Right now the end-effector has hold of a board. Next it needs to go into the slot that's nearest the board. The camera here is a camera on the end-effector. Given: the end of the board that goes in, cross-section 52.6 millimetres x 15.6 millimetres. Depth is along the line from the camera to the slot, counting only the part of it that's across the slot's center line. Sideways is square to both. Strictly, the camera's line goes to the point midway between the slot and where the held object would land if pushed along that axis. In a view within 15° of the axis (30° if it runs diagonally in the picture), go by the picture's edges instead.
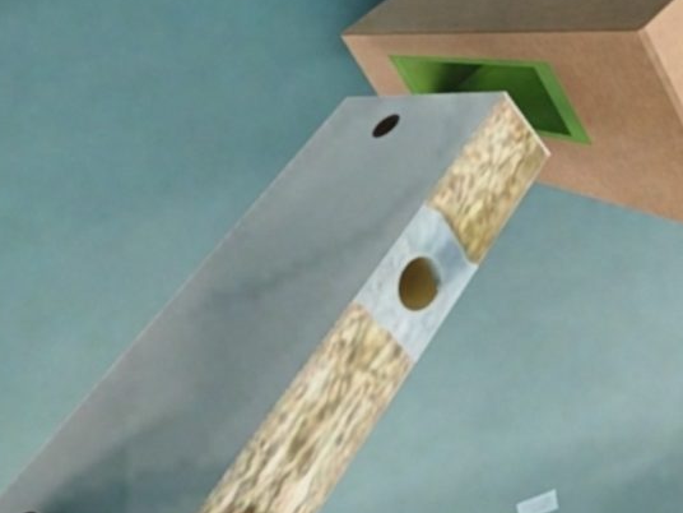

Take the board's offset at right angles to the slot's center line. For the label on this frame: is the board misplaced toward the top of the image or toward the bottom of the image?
Top
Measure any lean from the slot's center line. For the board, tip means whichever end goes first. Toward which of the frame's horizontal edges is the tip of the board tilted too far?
Toward the top edge
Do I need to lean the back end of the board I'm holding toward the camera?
No.
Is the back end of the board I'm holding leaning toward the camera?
Yes.
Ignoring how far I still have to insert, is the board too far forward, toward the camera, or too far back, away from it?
It's too far forward.
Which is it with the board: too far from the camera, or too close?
Too close to the camera, 9.2 mm.
